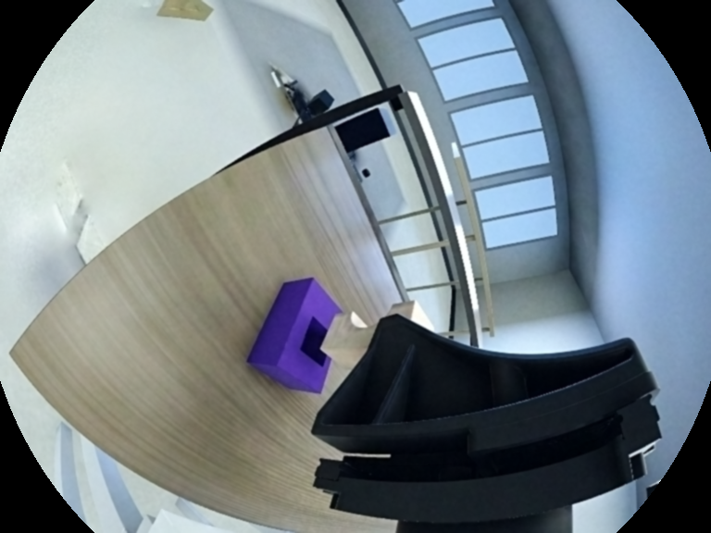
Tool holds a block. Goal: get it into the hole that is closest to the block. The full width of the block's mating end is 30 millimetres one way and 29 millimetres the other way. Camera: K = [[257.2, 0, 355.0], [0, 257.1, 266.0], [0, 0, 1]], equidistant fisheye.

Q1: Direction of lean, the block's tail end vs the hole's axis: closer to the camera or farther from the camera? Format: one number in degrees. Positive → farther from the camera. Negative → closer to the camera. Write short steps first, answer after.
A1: Leading end at (340, 342)
20 mm back along its center line: (363, 341)
If it were straight, that would be at (365, 341)
The difference has a component of 2.2 px closer to the camera
At about 0.73 px/mm, that's 2.2 / 0.73 = 3.0 mm
Its tail end leans asin(3.0 / 20) = 9° that way, so its leading end points farther from the camera
Answer: -9

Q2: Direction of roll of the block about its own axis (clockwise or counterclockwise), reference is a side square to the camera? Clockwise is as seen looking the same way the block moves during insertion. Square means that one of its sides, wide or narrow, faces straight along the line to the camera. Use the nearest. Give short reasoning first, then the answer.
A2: Across its leading end, its midline runs from (332, 360) to (346, 325)
Square to the camera, that would run from (340, 362) to (339, 322)
So it's rolled about 33° clockwise
Answer: Clockwise

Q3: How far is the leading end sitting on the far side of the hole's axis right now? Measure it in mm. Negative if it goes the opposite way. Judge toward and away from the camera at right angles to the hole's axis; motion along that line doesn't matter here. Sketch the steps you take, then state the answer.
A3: Leading end at (340, 342), hole at (317, 342)
Gap along the axis ≈ 27.3 mm
Pushed straight in, it lands at (310, 342)
Its miss has a component of 7.6 px closer to the camera
Scale that way ≈ 0.83 px/mm
Offset = 7.6 / 0.83 = 9.2 mm
Answer: -9.2

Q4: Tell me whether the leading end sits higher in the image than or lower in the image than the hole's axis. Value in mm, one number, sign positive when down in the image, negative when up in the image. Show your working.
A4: Leading end at (340, 342), hole at (317, 342)
Gap along the axis ≈ 27.3 mm
Pushed straight in, it lands at (310, 342)
Its miss has a component of 0.6 px down in the image
Scale that way ≈ 1.28 px/mm
Offset = 0.6 / 1.28 = 0.5 mm
Answer: 0.5
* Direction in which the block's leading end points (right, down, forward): [-0.78, 0.21, 0.59]
